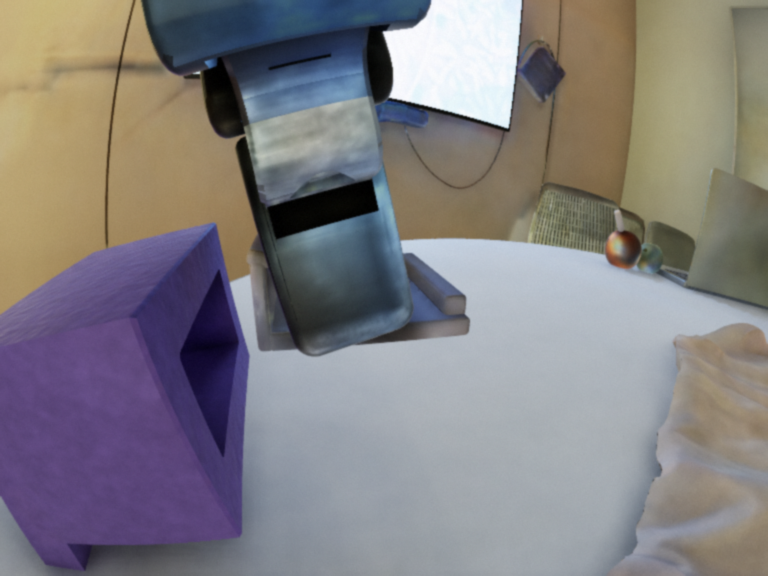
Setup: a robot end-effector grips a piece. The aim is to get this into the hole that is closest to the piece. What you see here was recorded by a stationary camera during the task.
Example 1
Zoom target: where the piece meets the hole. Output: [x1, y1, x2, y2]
[180, 90, 610, 520]
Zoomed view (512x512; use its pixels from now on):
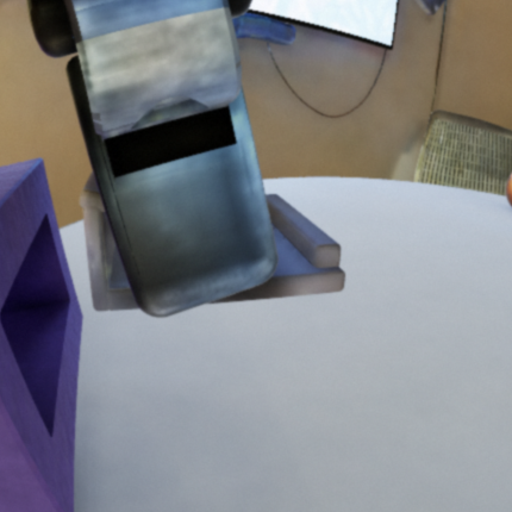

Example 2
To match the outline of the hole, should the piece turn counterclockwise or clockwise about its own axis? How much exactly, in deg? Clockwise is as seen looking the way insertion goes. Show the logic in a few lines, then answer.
Across its leading end, its midline runs from (91, 164) to (99, 262)
Matched to the hole, that would run from (91, 165) to (99, 262)
So it's rolled about 1° clockwise
=> Counterclockwise, 1°

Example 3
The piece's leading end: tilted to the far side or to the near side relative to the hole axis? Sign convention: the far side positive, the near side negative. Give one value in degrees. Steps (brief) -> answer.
If it were straight, the piece would be seen about 84° from end-on
It's seen about 84° from end-on
Its tail end leans 84 - 84 = 0°
=> 0

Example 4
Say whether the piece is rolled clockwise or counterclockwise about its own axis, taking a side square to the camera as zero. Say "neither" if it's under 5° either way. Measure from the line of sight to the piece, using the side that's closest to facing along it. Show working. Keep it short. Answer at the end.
Across its leading end, its midline runs from (91, 164) to (99, 262)
Square to the camera, that would run from (93, 164) to (98, 266)
So it's rolled about 16° counterclockwise
=> Counterclockwise

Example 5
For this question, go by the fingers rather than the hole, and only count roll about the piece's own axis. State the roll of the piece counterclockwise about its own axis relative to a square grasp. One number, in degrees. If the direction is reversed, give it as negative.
+1

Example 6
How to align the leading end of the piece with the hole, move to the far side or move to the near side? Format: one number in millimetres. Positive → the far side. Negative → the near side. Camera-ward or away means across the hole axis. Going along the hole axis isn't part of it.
-11.5

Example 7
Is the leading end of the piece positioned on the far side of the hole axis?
Yes

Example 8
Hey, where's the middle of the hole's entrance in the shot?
(45, 305)

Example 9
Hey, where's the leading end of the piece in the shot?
(95, 215)

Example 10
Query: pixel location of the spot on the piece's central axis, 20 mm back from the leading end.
(197, 210)

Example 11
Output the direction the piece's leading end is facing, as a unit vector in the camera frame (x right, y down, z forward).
[-0.97, 0.05, -0.22]

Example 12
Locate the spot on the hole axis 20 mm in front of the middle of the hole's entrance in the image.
(159, 282)

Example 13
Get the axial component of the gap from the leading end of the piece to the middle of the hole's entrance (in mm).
10.5 mm

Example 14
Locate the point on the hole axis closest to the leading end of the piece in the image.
(104, 293)

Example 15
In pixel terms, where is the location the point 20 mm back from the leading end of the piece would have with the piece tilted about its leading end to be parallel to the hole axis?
(196, 196)

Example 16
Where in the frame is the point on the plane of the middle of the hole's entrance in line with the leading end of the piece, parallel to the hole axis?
(43, 225)

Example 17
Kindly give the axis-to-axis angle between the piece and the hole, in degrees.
8°
